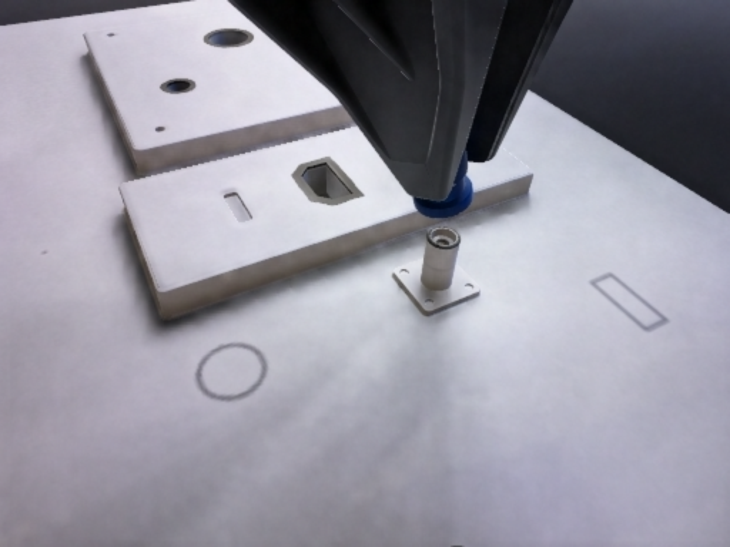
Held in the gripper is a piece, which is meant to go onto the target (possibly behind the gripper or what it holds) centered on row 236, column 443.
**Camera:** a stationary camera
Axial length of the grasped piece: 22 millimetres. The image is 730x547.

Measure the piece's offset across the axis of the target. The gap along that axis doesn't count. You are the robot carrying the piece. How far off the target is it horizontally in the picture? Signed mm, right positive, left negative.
-1.6 mm
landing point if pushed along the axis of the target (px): [437, 231]
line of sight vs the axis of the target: 50 degrees
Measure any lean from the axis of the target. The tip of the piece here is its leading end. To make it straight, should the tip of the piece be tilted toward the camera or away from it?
The tip should be tilted 10° toward the camera.
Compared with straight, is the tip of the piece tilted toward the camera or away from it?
The tip is tilted 10° away from the camera.
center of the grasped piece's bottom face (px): [443, 198]
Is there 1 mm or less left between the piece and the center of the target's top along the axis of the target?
no
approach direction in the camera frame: [-0.03, 0.71, 0.70]
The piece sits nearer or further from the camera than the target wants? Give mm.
Further, 1.5 mm.
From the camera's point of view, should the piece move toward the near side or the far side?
Toward the near side.
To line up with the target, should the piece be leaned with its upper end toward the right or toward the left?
Its upper end should be leaned toward the right.
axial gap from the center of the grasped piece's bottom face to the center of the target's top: 10.1 mm
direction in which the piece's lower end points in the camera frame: [0.22, 0.61, 0.76]
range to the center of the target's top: 13.3 cm
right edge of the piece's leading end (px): [473, 198]
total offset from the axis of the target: 2.2 mm
